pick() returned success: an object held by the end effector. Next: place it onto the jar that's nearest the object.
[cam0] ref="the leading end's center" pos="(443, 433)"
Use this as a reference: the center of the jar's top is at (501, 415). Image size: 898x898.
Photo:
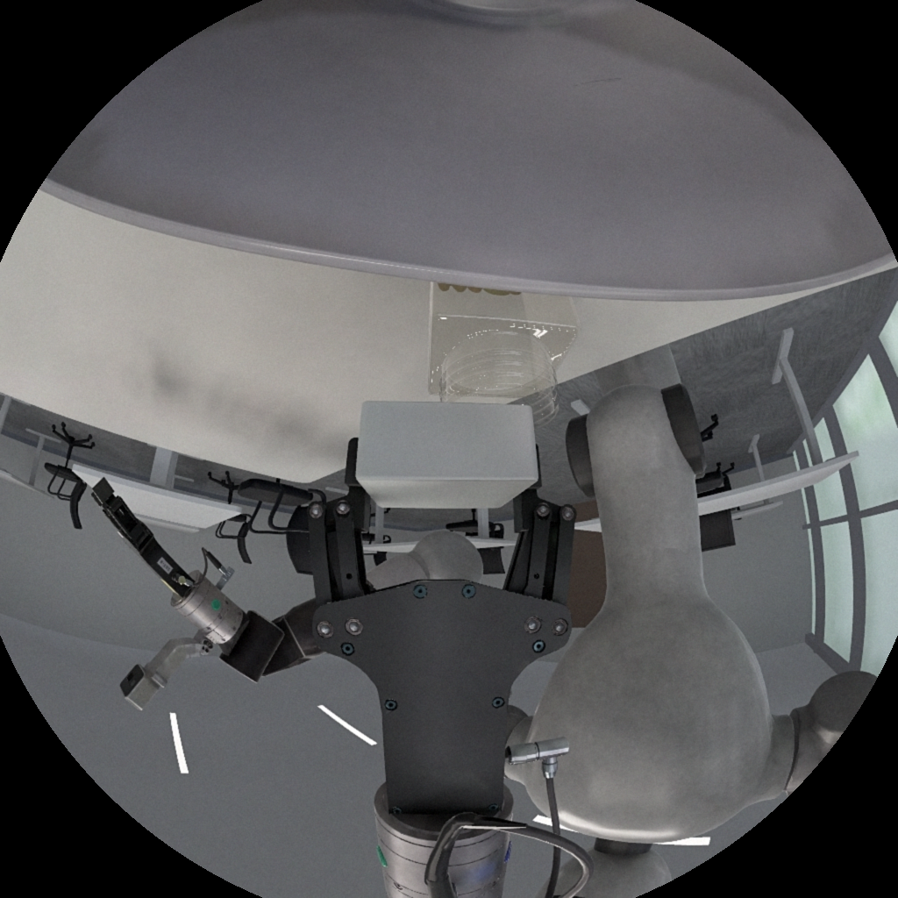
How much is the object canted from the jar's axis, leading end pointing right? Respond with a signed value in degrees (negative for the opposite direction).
0

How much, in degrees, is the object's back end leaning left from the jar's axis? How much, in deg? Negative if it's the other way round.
0

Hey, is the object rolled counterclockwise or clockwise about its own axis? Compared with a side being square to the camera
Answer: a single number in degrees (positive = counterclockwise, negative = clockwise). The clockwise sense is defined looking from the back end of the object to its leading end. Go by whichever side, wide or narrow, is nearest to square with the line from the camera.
-3

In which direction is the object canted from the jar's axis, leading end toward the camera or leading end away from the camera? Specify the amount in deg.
Toward, 2°

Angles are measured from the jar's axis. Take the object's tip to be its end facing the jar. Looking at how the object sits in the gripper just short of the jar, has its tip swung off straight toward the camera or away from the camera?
Its tip has swung 2° toward the camera.

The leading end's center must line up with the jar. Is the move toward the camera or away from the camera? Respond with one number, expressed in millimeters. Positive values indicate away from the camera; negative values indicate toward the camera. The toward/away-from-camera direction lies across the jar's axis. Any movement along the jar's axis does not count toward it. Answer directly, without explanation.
-6.6
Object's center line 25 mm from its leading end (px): (443, 495)
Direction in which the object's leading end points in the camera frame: [-0.01, -0.95, 0.32]
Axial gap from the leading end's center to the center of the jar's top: 4.0 mm
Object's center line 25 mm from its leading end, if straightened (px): (443, 494)
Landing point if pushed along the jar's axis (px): (443, 424)
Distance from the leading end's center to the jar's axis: 23.9 mm
